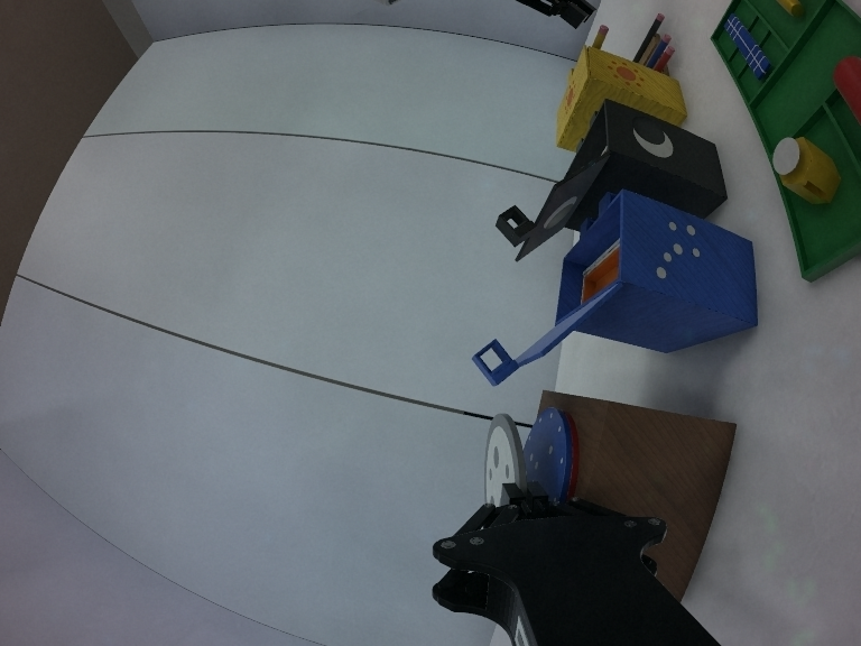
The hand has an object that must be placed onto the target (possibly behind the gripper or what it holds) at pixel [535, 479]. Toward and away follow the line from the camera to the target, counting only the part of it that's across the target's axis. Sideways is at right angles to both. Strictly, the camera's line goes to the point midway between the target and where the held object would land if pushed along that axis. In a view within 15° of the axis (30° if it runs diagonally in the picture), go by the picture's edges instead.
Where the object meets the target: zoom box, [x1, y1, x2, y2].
[430, 320, 710, 600]
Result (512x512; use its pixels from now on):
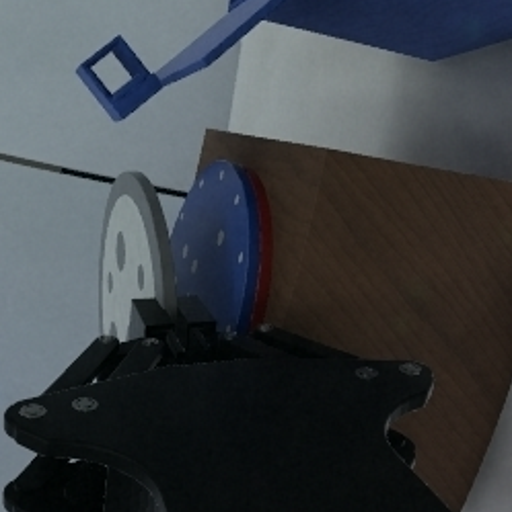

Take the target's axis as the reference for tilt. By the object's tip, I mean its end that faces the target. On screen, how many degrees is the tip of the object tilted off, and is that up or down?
13°, up

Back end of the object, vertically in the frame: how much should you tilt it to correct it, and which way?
13°, up

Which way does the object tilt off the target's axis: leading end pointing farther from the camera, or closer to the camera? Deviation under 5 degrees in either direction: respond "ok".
ok

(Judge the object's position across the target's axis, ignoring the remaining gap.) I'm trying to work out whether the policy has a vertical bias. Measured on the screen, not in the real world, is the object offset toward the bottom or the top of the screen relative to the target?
Bottom

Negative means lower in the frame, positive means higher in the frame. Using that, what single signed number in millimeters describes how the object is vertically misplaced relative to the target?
-8.0 mm

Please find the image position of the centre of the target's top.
[192, 291]

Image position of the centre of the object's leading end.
[136, 306]

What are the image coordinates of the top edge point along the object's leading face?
[133, 171]

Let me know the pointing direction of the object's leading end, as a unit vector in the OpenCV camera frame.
[1.00, 0.02, 0.05]

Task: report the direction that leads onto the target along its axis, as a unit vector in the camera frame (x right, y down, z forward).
[0.97, 0.22, -0.04]

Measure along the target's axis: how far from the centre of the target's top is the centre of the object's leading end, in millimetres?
18.0 mm

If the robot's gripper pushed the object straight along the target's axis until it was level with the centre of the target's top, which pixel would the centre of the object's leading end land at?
[187, 314]

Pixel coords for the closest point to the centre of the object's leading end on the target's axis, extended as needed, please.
[141, 283]
